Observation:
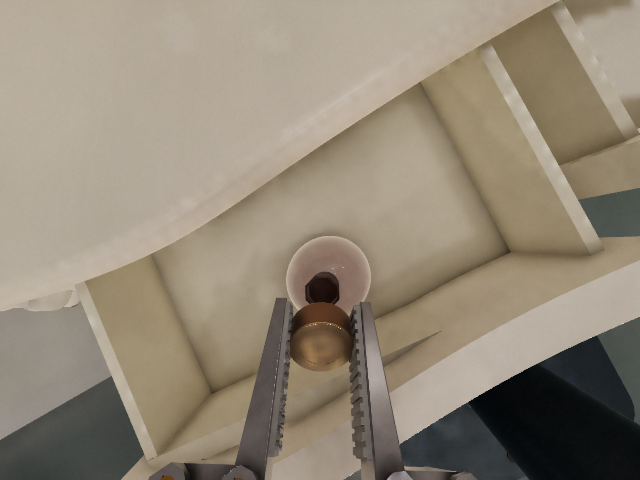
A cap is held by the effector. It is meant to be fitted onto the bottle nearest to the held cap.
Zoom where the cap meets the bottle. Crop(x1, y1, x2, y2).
crop(260, 230, 400, 370)
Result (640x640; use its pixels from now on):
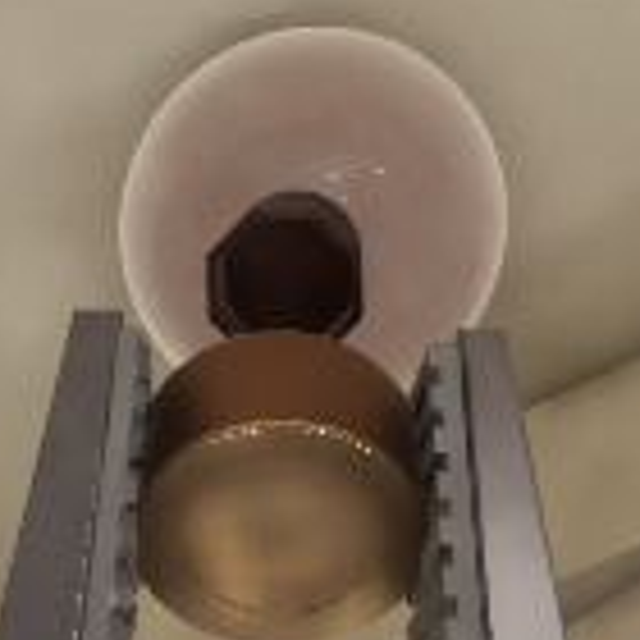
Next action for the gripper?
Tilt the cap's back end 5° left and 25° toward the top of the picture, pivoting on its leading end. Shift the cap 3 mm left and 9 mm toward the top of the picture. Then guide it straight on.
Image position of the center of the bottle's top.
(283, 286)
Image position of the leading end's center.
(279, 437)
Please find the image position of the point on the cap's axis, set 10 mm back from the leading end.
(280, 509)
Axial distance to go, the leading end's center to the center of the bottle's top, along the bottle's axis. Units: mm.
Unclear when looking along the axis: roughly 35 to 52 mm. A look from the side would help.
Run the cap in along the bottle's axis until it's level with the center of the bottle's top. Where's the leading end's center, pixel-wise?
(302, 348)
